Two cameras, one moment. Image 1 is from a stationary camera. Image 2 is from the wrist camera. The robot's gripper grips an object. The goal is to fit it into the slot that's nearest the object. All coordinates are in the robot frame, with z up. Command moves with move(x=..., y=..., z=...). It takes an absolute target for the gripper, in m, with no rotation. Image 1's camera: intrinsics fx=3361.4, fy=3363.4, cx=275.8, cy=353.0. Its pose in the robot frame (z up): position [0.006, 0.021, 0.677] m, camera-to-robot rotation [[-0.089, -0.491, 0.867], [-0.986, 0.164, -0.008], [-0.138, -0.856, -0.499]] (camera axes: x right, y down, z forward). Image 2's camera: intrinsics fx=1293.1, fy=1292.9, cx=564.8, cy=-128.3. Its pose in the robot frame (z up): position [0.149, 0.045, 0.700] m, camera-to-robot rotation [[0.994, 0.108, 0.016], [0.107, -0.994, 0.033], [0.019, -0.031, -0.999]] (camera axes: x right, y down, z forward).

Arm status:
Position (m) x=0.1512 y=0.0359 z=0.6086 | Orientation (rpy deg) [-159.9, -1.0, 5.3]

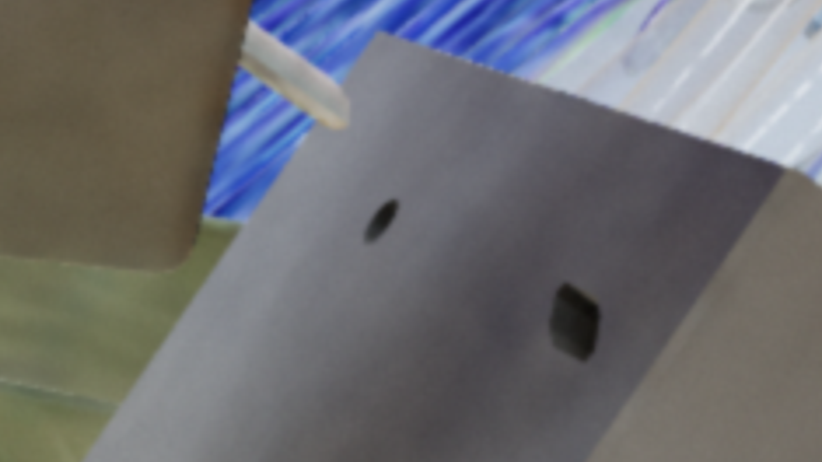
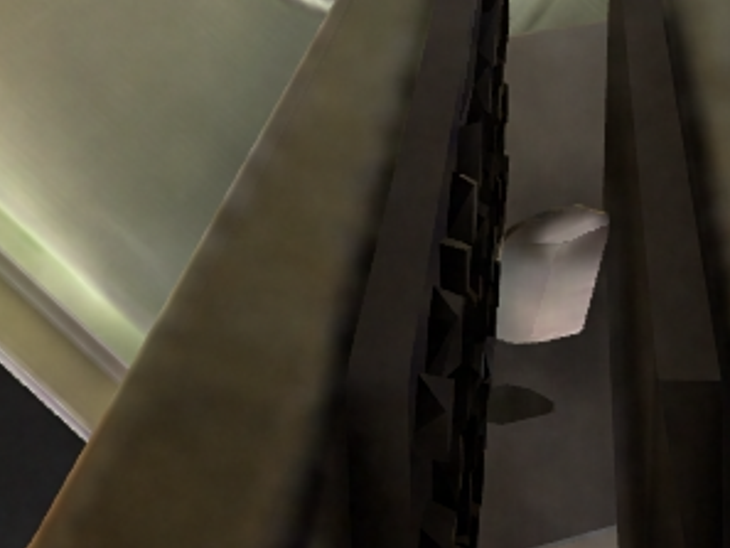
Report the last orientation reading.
[-159.9, -1.0, 5.3]

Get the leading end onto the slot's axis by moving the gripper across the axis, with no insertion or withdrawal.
move(x=0.1508, y=0.0371, z=0.6075)
